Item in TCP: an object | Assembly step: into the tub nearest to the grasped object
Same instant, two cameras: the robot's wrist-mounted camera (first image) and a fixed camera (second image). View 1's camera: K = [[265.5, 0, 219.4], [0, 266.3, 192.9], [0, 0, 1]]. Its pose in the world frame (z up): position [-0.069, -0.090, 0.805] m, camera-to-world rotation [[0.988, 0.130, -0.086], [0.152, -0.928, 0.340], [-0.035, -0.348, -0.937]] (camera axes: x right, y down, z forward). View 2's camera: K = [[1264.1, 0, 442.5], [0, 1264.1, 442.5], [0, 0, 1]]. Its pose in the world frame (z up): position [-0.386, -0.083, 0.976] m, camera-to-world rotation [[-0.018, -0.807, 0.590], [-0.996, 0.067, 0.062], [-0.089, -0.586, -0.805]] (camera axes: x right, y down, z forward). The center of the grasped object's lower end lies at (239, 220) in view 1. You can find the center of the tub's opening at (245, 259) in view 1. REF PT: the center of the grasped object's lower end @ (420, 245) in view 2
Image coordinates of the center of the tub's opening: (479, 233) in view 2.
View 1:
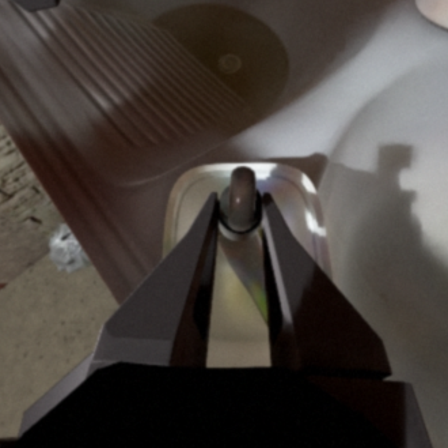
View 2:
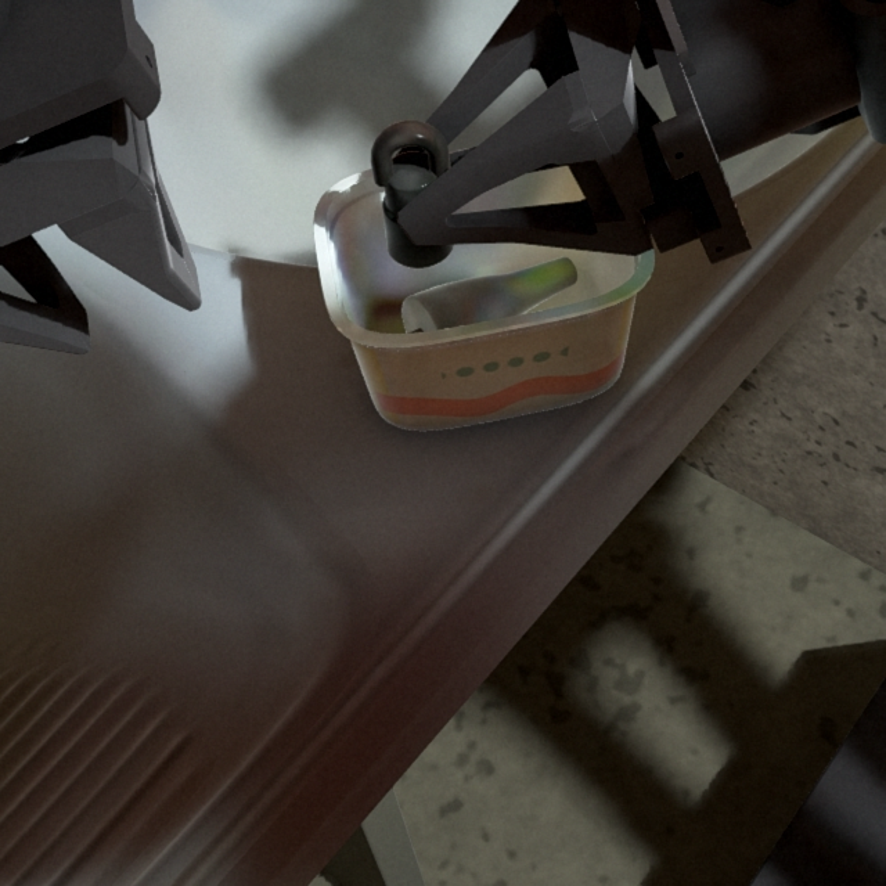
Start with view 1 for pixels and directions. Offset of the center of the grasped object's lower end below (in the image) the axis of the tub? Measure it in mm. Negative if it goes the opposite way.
-21
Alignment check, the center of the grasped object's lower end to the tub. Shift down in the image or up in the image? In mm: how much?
21 mm down
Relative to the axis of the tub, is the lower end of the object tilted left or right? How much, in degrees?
0.3 deg right
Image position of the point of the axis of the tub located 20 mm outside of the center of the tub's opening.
(247, 255)
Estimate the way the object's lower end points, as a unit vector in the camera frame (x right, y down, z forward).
[0.04, 0.33, 0.94]
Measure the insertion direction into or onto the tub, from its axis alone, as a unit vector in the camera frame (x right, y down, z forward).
[0.04, 0.35, 0.94]
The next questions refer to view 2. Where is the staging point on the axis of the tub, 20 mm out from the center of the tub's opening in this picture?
(475, 191)
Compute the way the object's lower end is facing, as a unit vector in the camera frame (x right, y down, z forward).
[0.07, 0.58, 0.81]
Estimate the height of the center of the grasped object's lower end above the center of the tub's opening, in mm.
2
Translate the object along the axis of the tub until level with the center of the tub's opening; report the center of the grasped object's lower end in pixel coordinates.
(421, 250)
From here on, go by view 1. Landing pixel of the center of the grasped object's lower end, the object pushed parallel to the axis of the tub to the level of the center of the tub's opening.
(238, 221)
